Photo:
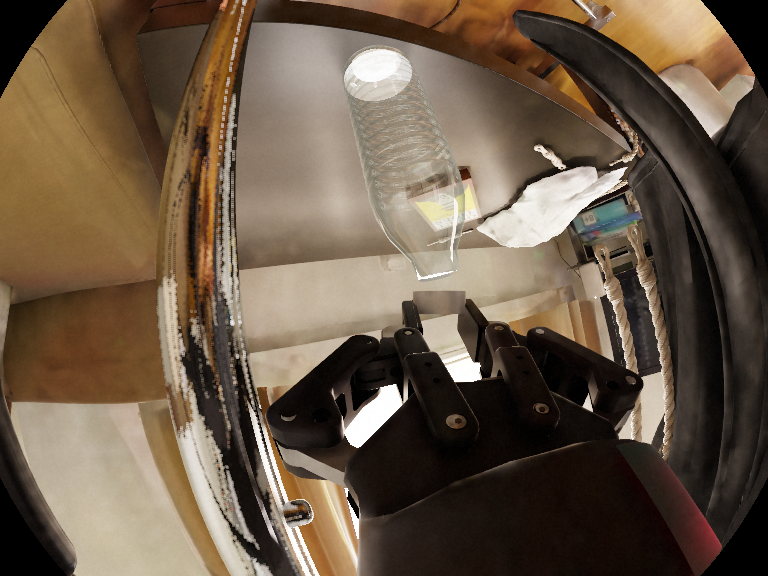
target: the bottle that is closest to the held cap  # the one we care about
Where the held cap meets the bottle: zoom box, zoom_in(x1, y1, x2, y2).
zoom_in(390, 230, 490, 330)
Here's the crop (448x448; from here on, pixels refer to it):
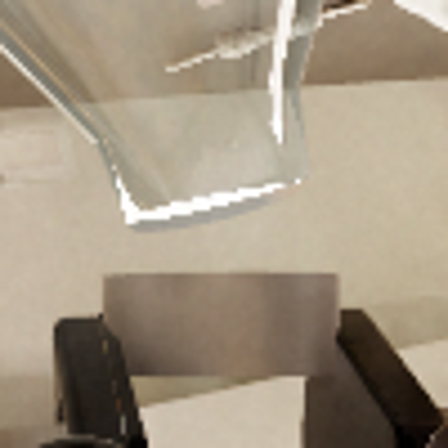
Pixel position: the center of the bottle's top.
[220, 204]
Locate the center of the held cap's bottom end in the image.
[220, 275]
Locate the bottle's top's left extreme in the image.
[127, 228]
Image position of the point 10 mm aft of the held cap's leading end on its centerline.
[220, 356]
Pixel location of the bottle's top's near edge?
[216, 185]
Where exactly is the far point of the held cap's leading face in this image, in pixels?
[224, 279]
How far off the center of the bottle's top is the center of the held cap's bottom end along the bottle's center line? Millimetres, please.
10.0 mm
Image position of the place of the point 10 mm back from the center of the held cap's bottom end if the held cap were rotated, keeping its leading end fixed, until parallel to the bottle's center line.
[239, 353]
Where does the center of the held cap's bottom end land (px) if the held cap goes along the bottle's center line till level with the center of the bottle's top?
[200, 199]
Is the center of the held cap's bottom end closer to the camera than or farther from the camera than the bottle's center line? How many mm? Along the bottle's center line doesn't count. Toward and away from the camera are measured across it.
Hard to tell from this view: probably between 17.0 mm closer and 3.0 mm closer. I'd look again from closer, or from another side.
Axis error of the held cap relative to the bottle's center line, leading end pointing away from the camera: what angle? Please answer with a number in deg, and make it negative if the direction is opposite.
-5.4
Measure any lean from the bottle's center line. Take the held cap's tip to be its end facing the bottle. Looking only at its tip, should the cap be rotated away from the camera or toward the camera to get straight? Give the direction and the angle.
Away from the camera, 5.4°
